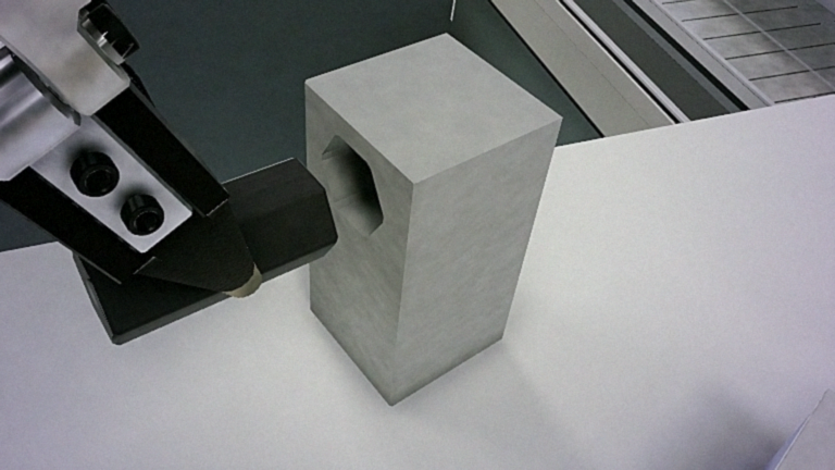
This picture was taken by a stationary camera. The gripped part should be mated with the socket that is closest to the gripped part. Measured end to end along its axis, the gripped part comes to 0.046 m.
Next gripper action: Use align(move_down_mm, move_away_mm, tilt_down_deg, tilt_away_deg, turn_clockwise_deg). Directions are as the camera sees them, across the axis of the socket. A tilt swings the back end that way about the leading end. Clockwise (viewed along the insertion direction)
align(-0.4, 0.1, 1, -1, 0)
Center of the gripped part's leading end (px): [312, 206]
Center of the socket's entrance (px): [351, 187]
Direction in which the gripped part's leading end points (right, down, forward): [0.81, -0.36, 0.46]
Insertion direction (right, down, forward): [0.79, -0.39, 0.48]
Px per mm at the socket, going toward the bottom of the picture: 4.6
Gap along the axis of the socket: 10.1 mm
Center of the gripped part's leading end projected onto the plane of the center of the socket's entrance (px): [352, 189]
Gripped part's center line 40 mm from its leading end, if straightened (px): [127, 285]
